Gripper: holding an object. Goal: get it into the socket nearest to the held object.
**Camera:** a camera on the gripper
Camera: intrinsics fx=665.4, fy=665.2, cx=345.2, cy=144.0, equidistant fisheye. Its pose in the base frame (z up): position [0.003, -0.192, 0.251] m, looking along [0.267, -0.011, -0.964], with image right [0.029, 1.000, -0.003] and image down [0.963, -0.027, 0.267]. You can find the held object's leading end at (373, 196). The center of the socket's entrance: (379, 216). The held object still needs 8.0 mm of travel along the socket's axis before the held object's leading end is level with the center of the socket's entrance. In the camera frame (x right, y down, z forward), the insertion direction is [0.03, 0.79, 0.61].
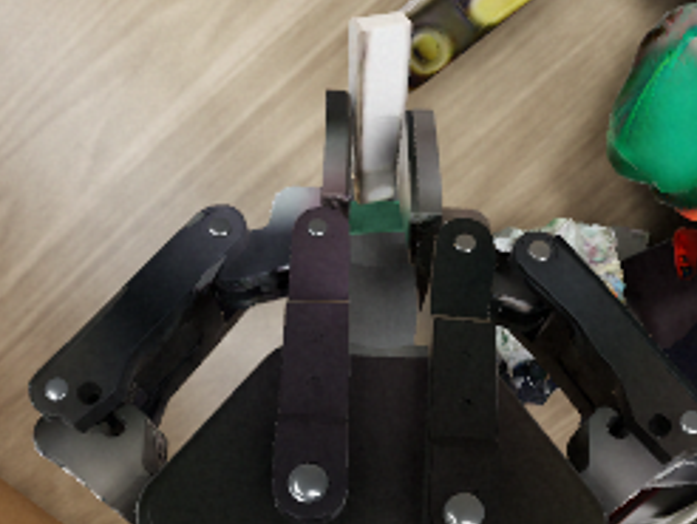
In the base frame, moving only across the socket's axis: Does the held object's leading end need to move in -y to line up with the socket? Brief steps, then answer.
Move right ≈ 1.5 mm, along [0.01, 1.00, 0.04]
Move away from the camera ≈ -0.1 mm, along [-0.38, 0.04, -0.92]
y: 1.5 × 1.0 + -0.1 × 0.04 = 1.5 mm
=> no
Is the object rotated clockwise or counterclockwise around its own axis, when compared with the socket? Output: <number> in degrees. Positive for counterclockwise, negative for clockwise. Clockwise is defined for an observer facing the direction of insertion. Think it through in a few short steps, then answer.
Across its leading end, its midline runs from (355, 201) to (391, 192)
Matched to the socket, that would run from (354, 197) to (393, 196)
So it's rolled about 18° counterclockwise
=> +18
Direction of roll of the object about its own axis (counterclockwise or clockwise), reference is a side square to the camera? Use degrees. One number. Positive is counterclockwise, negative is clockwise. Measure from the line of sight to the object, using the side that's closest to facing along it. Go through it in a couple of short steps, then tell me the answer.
Across its leading end, its midline runs from (355, 201) to (391, 192)
Square to the camera, that would run from (354, 196) to (393, 197)
So it's rolled about 22° counterclockwise
=> +22
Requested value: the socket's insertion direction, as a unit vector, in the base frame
[0.92, 0.00, -0.38]
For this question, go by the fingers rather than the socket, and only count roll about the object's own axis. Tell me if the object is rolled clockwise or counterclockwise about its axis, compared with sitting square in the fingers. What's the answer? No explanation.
counterclockwise
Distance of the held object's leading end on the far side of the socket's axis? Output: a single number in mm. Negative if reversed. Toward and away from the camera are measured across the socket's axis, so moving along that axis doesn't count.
+0.1
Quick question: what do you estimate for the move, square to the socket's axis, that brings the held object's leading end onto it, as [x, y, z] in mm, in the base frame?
[0.1, 1.5, 0.2]
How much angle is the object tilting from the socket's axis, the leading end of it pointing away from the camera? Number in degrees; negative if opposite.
+1
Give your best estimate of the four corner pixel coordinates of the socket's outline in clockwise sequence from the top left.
(347, 204), (408, 202), (411, 229), (348, 231)
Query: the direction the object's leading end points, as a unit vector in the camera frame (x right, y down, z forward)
[-0.01, 0.78, 0.63]
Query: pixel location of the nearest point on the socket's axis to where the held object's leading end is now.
(379, 197)
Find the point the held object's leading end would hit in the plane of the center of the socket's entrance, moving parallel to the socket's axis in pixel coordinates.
(374, 216)
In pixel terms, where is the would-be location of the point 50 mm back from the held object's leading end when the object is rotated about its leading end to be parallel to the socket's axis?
(372, 47)
